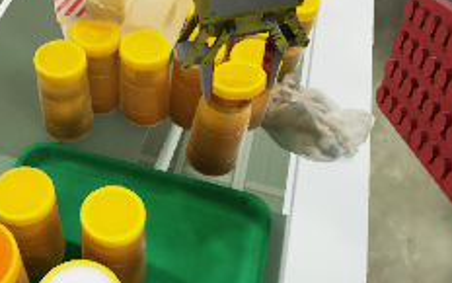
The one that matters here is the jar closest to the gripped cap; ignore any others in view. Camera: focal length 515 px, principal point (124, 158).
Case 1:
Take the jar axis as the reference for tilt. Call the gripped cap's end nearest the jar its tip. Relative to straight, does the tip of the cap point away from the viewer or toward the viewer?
toward

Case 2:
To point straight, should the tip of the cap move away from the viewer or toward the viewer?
away

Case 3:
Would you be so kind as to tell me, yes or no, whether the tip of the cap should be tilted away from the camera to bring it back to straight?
Yes

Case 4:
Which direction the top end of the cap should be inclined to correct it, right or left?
It should be inclined to the right.

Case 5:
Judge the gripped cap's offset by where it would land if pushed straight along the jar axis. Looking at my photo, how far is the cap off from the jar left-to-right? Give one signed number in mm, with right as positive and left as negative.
+6 mm

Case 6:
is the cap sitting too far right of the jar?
yes

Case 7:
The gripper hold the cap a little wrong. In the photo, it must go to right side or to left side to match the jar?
Left side
